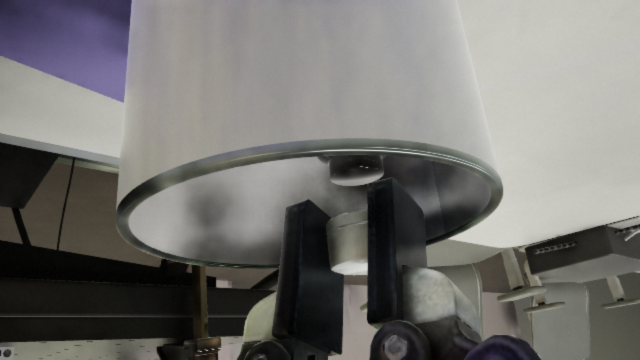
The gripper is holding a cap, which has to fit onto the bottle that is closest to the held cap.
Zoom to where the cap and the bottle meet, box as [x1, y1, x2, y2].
[260, 150, 430, 320]
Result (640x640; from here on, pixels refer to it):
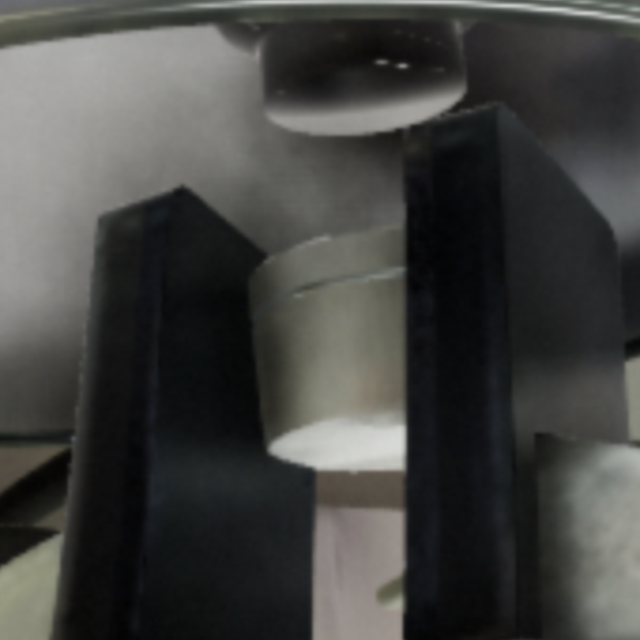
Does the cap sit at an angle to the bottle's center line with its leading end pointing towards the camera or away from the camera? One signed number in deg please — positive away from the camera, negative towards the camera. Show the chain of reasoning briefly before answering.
Leading end at (387, 269)
10 mm back along its center line: (402, 396)
If it were straight, that would be at (403, 396)
The difference has a component of 0.4 px towards the camera
At about 2.91 px/mm, that's 0.4 / 2.91 = 0.1 mm
Its rear end leans asin(0.1 / 10) = 1° that way, so its leading end points away from the camera
Answer: 1
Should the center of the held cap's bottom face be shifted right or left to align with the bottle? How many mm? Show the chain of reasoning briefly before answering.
Leading end at (387, 269), bottle at (365, 97)
Gap along the axis ≈ 13.3 mm
Pushed straight on, it lands at (366, 109)
Its miss has a component of 0.1 px right
Scale that way ≈ 12.69 px/mm
Offset = 0.1 / 12.69 = 0.0 mm
Answer: 0.0 mm
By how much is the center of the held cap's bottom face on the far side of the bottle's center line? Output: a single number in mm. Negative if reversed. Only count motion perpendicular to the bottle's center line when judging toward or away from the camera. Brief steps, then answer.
Leading end at (387, 269), bottle at (365, 97)
Gap along the axis ≈ 13.3 mm
Pushed straight on, it lands at (366, 109)
Its miss has a component of 12.3 px away from the camera
Scale that way ≈ 4.68 px/mm
Offset = 12.3 / 4.68 = 2.6 mm
Answer: 2.6
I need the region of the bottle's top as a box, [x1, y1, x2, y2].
[265, 56, 465, 134]
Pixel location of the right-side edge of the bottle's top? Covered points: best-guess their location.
(468, 84)
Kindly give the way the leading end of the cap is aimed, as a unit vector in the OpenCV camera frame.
[-0.08, -0.92, 0.39]
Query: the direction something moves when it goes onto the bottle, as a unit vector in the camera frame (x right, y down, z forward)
[-0.09, -0.92, 0.37]
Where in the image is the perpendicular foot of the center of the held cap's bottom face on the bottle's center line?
(385, 259)
